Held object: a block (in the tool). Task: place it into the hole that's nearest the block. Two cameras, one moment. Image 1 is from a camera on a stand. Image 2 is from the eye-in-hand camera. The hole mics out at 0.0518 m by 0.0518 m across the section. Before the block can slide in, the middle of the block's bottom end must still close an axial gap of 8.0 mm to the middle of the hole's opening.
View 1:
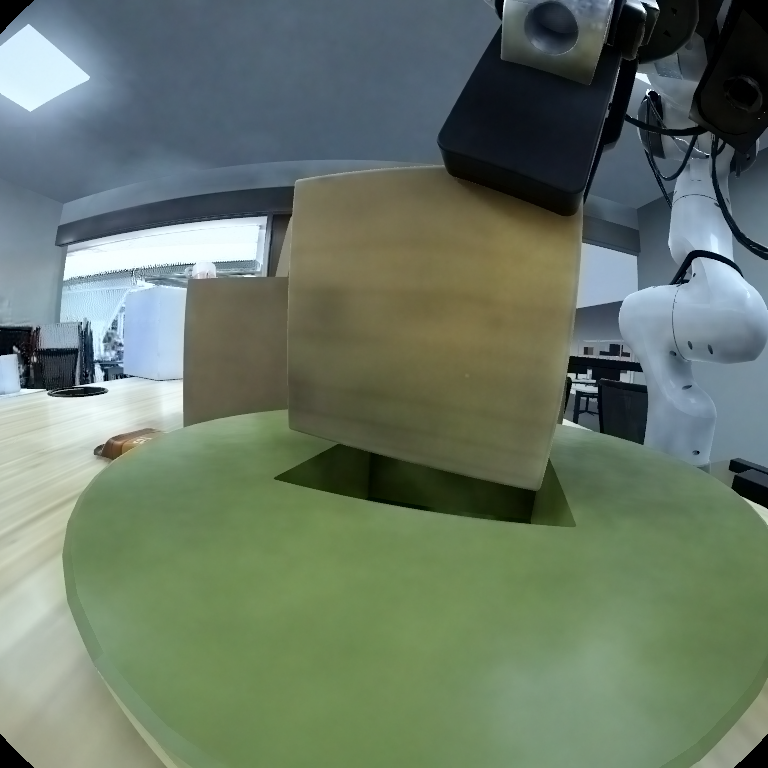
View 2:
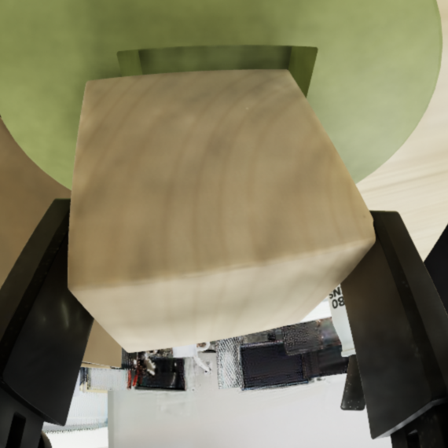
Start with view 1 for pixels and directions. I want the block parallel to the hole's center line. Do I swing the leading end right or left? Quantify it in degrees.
2° right
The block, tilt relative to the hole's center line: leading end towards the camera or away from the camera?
Away
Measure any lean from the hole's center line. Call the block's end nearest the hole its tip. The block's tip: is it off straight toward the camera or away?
Away, by 10°.
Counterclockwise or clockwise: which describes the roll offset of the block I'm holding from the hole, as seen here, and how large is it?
Clockwise, 5°.
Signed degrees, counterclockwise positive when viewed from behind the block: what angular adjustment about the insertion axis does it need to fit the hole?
+5
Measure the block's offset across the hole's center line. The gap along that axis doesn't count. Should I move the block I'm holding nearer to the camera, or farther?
I should move it nearer.
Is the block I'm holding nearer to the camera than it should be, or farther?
It's farther than it should be.
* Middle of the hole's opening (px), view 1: [440, 461]
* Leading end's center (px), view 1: [438, 418]
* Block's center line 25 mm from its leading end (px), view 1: [449, 314]
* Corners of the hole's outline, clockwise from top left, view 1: [271, 478], [371, 425], [543, 444], [577, 527]
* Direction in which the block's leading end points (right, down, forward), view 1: [-0.06, 0.96, 0.27]
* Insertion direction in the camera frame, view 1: [-0.05, 0.99, 0.10]
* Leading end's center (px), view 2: [188, 144]
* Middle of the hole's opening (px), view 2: [218, 117]
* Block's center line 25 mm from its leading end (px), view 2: [203, 215]
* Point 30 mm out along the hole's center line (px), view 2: [222, 203]
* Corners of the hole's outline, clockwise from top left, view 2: [115, 51], [318, 47], [288, 166], [147, 171]
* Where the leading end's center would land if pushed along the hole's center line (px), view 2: [188, 124]
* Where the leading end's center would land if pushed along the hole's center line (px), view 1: [435, 449]
